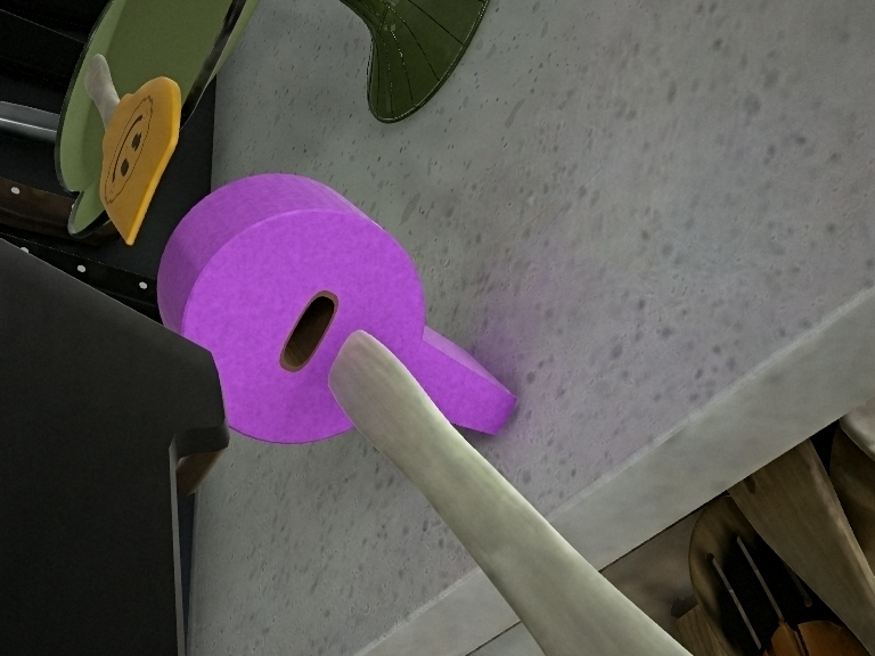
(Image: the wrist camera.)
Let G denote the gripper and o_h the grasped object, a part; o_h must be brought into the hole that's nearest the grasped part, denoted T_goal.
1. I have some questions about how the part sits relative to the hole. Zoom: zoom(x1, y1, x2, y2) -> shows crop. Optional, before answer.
zoom(240, 250, 470, 480)
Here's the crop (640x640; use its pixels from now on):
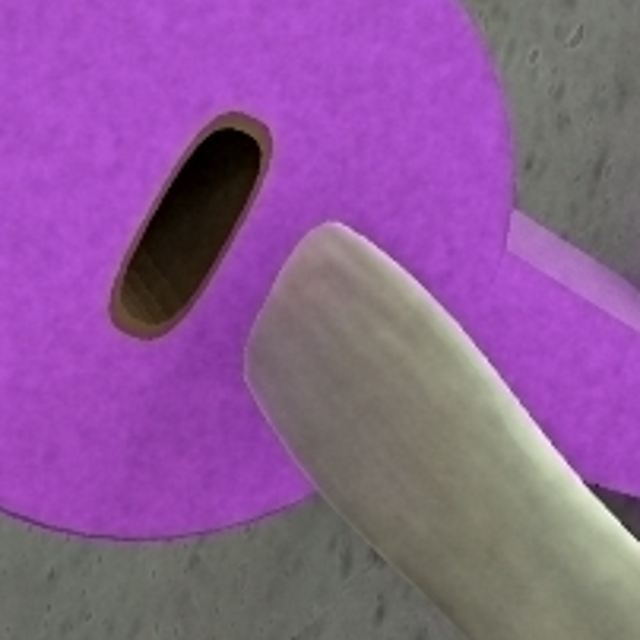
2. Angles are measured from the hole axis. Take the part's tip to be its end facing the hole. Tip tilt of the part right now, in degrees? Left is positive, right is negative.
-3°
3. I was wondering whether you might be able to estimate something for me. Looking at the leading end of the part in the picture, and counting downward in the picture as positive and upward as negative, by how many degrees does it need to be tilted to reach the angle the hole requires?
-6°
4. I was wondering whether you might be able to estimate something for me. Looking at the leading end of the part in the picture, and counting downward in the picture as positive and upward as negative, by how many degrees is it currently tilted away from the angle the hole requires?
+6°
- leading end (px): (289, 293)
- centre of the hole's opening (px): (190, 226)
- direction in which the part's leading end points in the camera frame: [-0.33, -0.27, 0.91]
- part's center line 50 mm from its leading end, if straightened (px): (472, 520)
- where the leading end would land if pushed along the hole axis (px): (233, 224)
